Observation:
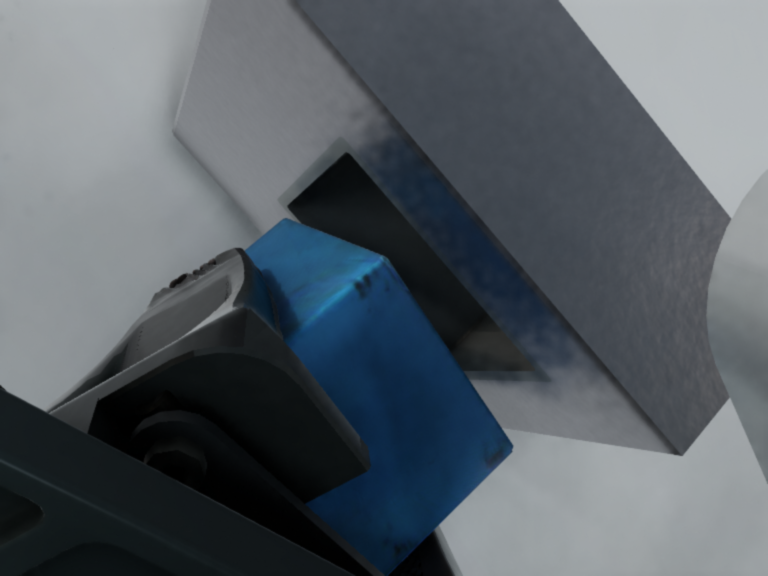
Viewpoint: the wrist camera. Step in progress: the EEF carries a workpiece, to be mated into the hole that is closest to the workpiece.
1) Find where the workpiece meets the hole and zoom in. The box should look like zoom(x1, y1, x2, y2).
zoom(210, 90, 640, 520)
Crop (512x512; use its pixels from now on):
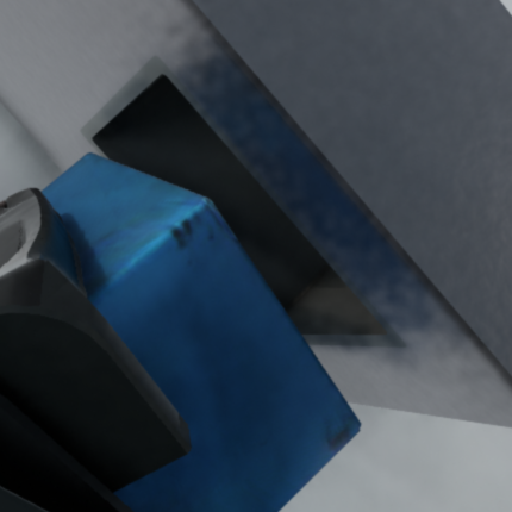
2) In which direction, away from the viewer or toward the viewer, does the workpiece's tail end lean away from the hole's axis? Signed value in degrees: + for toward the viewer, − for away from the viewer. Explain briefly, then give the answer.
If it were straight, the workpiece would be seen about 74° from end-on
It's seen about 78° from end-on
Its tail end leans 78 - 74 = 4° away from the viewer, so its leading end points toward the viewer
Final answer: -4
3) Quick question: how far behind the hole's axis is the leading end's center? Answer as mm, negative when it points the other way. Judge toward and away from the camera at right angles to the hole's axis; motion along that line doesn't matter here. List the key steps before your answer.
Leading end at [219, 280], hole at [222, 225]
Gap along the axis ≈ 5.5 mm
Pushed straight in, it lands at [241, 258]
Its miss has a component of 9.7 px away from the viewer
Scale that way ≈ 1.77 px/mm
Offset = 9.7 / 1.77 = 5.5 mm
Final answer: 5.5
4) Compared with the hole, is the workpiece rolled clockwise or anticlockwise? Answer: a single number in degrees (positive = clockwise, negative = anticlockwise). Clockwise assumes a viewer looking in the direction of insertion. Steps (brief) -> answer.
Across its leading end, its midline runs from [141, 169] to [288, 377]
Matched to the hole, that would run from [127, 167] to [308, 387]
So it's rolled about 19° clockwise
Final answer: 19
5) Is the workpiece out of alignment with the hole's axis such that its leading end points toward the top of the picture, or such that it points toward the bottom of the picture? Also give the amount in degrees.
Down, 3°
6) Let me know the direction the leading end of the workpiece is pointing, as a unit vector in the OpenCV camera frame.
[0.74, -0.64, 0.22]
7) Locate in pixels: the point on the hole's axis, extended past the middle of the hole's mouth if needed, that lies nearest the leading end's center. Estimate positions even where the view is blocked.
[199, 246]
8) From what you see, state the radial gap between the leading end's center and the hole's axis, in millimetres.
8.4 mm
